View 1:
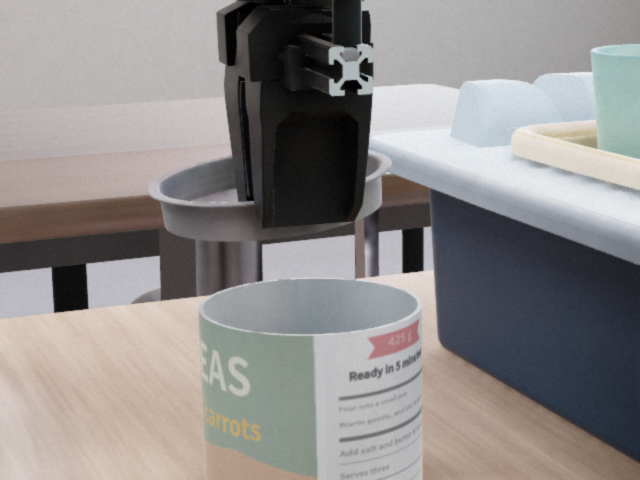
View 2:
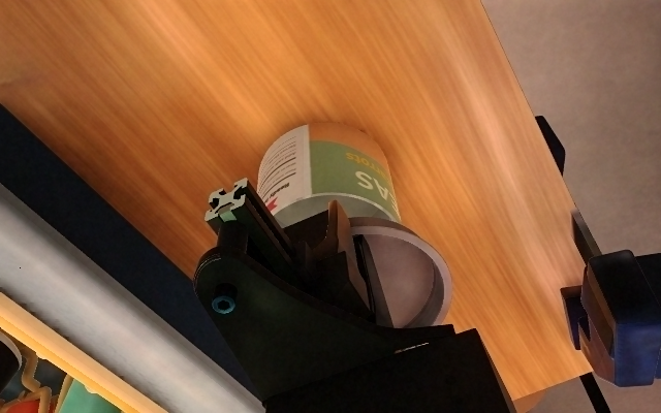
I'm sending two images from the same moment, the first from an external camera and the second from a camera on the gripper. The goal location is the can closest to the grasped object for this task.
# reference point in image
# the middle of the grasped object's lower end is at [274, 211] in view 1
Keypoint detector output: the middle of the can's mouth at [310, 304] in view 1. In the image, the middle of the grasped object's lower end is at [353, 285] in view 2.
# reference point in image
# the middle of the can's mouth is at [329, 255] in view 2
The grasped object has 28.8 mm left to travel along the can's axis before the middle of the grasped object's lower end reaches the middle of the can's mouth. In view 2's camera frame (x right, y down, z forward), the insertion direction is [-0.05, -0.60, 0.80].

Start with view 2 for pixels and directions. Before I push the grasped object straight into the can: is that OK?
Not yet. Swing the grasped object's tail end 4.7° to the left and 2.8° away from the viewer, pivoting on its leading end. Move the grasped object 8.2 mm to the left and 10.5 mm away from the viewer. Then slide it straight in.
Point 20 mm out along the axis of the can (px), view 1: [308, 235]
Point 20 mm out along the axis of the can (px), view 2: [331, 290]
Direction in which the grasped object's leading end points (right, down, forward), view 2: [-0.12, -0.55, 0.82]
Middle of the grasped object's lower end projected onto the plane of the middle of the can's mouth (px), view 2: [347, 233]
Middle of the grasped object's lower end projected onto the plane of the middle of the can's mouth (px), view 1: [276, 314]
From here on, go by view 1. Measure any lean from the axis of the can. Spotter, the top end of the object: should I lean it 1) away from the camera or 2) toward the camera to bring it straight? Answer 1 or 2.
1
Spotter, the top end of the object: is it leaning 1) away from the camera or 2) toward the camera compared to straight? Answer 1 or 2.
2
